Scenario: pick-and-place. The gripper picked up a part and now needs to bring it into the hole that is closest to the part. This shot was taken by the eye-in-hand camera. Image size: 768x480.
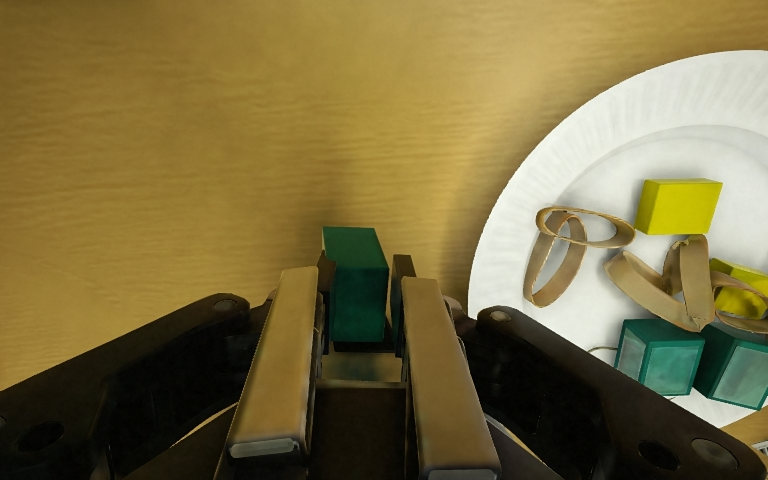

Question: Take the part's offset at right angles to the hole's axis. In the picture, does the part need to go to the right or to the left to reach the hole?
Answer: It needs to go to the right.

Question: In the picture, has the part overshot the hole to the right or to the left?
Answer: It has overshot to the left.

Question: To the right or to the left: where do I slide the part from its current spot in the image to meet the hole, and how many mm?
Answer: To the right, 4 mm

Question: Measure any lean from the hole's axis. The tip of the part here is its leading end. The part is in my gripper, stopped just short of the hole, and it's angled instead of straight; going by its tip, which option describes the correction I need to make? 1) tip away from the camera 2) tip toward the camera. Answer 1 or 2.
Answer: 2
